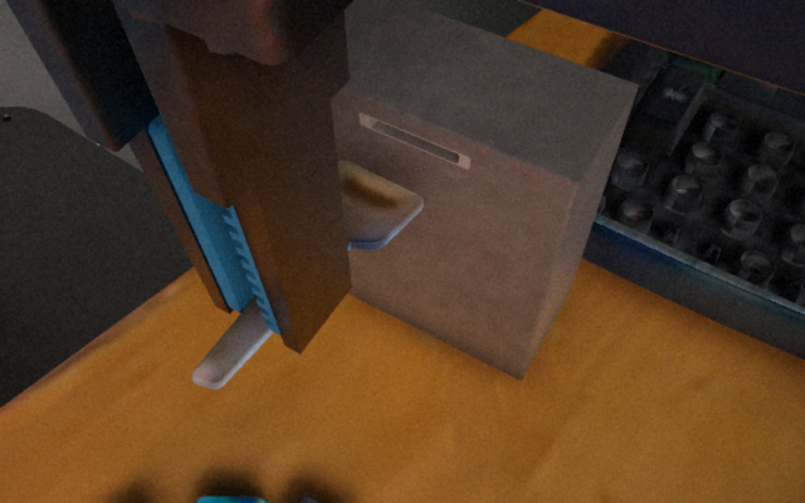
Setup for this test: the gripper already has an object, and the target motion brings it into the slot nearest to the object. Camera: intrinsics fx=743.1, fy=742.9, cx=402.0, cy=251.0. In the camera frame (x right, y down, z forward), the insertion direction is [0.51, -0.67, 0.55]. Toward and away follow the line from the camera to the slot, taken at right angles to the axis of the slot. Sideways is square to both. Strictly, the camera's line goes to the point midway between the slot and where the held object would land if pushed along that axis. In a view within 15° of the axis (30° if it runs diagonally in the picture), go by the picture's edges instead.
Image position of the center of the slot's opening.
(413, 140)
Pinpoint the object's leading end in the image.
(383, 178)
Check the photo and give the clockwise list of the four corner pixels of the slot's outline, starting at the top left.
(369, 117), (459, 154), (458, 164), (369, 127)
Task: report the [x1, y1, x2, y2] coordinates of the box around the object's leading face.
[342, 158, 426, 199]
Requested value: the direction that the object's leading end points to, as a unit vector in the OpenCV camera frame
[0.52, -0.65, 0.56]
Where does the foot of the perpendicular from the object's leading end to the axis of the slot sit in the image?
(384, 174)
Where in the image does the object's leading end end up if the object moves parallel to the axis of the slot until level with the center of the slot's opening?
(411, 145)
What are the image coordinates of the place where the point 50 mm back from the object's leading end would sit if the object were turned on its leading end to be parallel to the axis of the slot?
(239, 347)
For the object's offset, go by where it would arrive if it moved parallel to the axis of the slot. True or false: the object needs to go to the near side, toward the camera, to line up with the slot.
True
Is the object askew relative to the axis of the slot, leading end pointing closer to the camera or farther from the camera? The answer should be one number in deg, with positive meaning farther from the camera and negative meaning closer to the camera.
0.9
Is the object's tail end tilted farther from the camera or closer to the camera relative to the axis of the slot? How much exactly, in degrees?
closer, 0.9°
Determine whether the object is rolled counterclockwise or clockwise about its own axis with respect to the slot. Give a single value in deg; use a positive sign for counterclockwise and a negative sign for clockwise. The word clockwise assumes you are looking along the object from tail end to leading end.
1.2
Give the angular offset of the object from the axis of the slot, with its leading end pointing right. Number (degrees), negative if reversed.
1.3
